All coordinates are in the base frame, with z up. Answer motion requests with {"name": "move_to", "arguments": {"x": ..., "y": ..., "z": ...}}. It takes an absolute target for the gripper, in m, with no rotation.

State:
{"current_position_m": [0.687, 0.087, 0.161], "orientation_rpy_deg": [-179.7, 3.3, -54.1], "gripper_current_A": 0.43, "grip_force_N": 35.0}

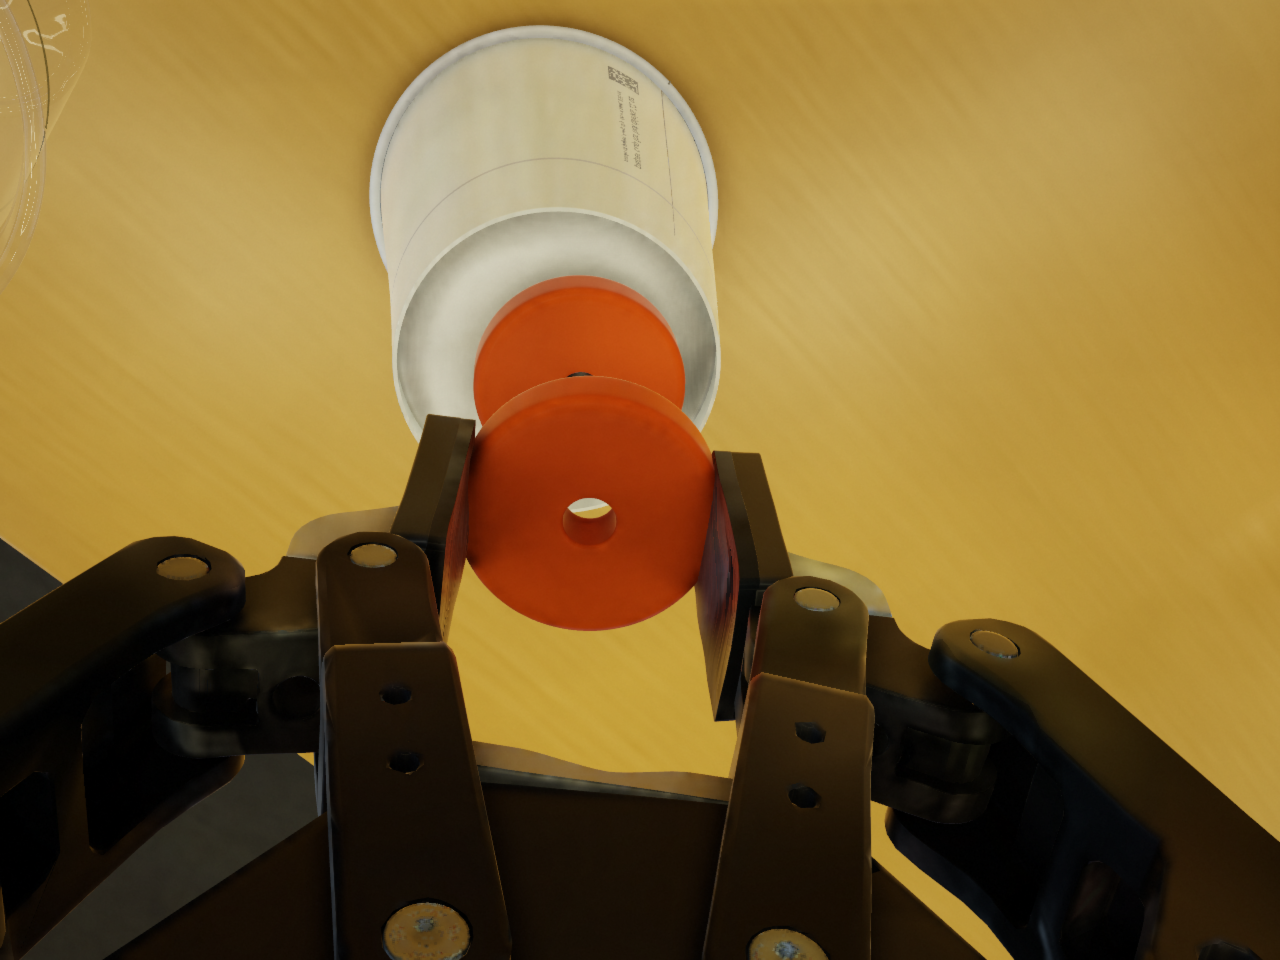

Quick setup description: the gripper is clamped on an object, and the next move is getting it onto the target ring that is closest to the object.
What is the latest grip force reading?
35.0 N
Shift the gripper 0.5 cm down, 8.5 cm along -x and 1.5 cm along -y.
{"name": "move_to", "arguments": {"x": 0.602, "y": 0.072, "z": 0.156}}
